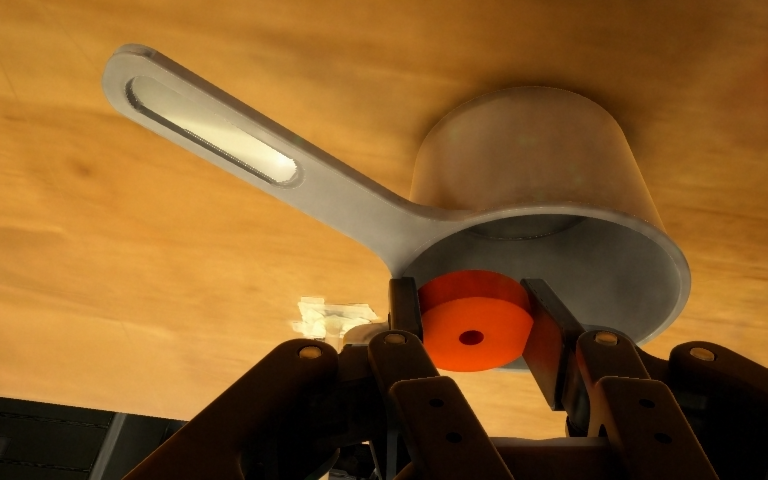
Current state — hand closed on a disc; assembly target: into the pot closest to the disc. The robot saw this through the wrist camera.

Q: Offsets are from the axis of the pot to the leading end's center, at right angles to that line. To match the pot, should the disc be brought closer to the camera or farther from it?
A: Farther
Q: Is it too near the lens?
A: Yes
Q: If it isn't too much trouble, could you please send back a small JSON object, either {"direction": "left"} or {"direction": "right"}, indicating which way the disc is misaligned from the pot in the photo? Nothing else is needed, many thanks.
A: {"direction": "left"}
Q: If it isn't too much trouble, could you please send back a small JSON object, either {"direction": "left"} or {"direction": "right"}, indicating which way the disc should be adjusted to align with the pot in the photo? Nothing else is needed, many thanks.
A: {"direction": "right"}
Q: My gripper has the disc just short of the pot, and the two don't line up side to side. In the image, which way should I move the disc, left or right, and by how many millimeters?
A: Right, 18.8 mm
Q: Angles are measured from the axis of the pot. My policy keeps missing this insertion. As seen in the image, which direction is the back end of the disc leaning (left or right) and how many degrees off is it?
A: Right, 6 degrees
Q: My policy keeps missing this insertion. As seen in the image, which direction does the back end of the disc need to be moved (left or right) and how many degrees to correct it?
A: Left, 6 degrees
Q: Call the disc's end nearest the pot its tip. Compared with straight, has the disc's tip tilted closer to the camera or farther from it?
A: Farther from the camera.
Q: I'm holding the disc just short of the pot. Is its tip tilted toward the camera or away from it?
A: Away from the camera.
